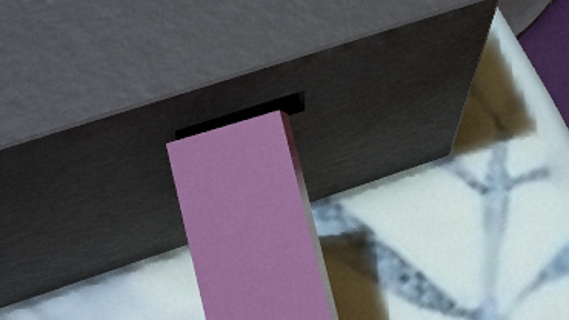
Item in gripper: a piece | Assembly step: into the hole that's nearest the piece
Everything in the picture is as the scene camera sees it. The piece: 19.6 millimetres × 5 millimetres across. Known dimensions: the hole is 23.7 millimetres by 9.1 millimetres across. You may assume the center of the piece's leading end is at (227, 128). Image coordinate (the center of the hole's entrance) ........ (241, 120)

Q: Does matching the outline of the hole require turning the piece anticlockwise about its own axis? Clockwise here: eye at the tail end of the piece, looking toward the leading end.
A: no

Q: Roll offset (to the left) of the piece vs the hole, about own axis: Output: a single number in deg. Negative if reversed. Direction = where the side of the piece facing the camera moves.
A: +19.7

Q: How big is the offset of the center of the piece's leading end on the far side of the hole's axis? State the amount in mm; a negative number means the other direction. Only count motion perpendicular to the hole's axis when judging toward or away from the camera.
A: -15

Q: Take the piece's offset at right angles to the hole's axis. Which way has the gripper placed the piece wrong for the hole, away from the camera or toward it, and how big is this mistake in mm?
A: Toward the camera, 15 mm.

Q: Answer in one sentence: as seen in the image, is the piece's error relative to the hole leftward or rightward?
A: Its error is leftward.

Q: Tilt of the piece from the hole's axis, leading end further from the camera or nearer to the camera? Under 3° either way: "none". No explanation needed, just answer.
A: nearer

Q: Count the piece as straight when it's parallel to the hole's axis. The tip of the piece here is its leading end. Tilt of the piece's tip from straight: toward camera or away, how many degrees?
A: Toward, 12.4°

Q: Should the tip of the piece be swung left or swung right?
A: It should be swung left.
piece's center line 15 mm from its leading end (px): (248, 217)
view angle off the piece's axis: 79.7°
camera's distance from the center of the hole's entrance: 22.3 cm
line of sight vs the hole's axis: 67.1°

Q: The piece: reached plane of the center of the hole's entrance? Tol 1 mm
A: no
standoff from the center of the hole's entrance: 7 mm
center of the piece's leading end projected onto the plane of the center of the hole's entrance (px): (214, 93)
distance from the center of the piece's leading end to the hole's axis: 15 mm
